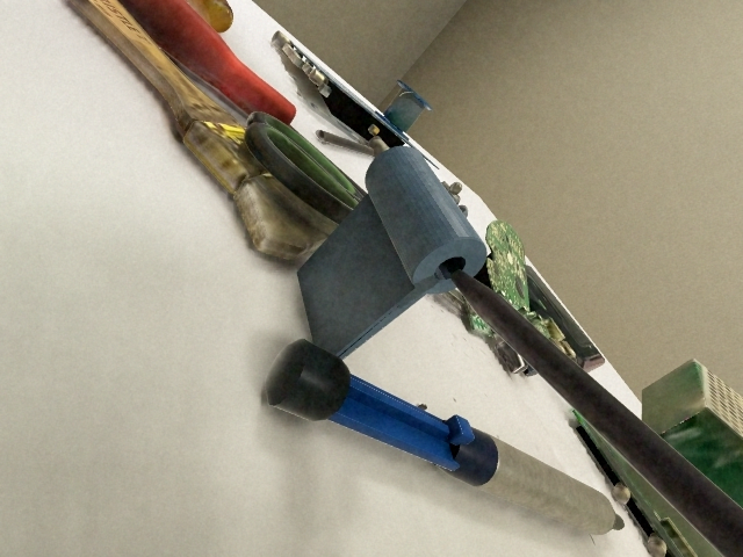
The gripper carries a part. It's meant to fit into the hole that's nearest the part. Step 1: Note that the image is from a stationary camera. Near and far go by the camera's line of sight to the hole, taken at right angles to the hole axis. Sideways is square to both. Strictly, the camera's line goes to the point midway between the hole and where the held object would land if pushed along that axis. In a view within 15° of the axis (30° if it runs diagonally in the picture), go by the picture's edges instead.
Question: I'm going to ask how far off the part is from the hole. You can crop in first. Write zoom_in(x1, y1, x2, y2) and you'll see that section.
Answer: zoom_in(400, 250, 540, 390)
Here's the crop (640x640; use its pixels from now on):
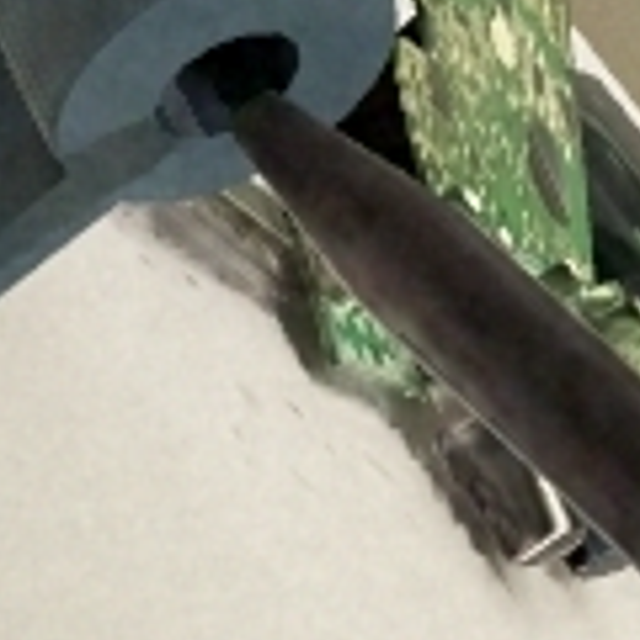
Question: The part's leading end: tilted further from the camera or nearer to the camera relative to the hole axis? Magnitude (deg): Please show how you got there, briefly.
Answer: If it were straight, the part would be seen about 58° from end-on
It's seen about 51° from end-on
Its tail end leans 58 - 51 = 7° nearer to the camera, so its leading end points further from the camera
So: Further, 7 degrees
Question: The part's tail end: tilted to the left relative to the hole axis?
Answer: No
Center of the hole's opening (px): (228, 87)
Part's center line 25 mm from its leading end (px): (594, 448)
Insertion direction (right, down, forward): [-0.30, -0.74, 0.60]
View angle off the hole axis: 57 degrees
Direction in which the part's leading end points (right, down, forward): [-0.39, -0.57, 0.72]
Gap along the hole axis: 2.3 mm
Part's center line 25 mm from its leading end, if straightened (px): (508, 535)
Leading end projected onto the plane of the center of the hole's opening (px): (237, 83)
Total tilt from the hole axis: 13 degrees
